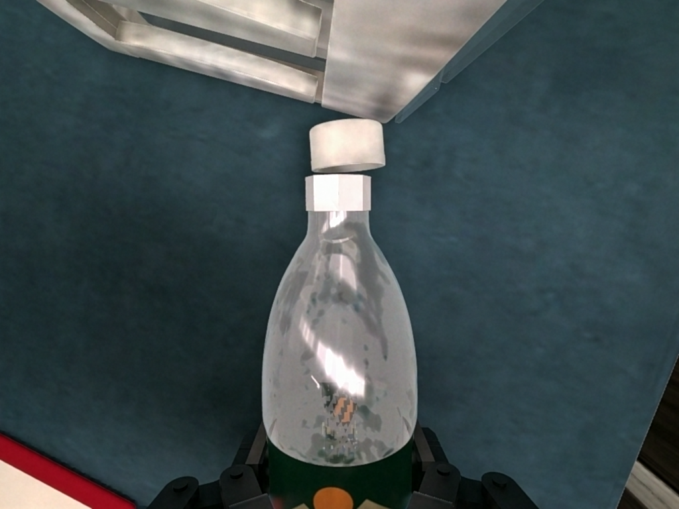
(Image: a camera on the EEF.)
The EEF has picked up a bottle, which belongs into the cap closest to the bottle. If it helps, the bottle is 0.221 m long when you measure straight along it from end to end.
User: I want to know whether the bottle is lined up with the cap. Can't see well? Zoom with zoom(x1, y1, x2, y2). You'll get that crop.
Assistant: zoom(200, 140, 510, 450)
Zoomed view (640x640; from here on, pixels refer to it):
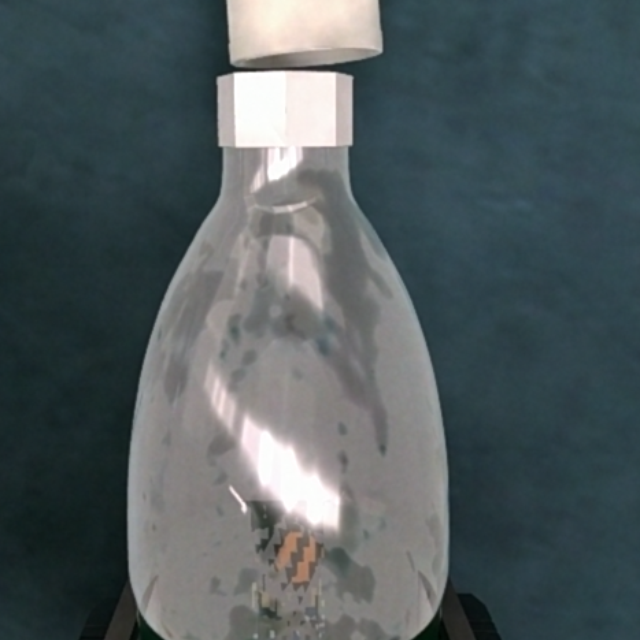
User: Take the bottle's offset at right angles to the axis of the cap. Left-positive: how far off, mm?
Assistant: 4.6 mm
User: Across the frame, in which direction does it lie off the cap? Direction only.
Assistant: left
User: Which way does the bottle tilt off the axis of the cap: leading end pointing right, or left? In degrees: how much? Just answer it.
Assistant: right, 4 degrees
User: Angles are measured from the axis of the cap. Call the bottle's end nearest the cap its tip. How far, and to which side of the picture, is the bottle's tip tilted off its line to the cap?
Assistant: 4° to the right
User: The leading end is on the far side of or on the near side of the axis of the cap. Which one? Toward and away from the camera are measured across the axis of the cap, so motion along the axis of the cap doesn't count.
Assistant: near side
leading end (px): (285, 76)
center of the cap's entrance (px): (306, 58)
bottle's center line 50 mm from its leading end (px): (286, 321)
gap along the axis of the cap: 4.2 mm
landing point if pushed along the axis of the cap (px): (283, 54)
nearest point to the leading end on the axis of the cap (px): (307, 78)
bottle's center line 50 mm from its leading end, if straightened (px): (303, 321)
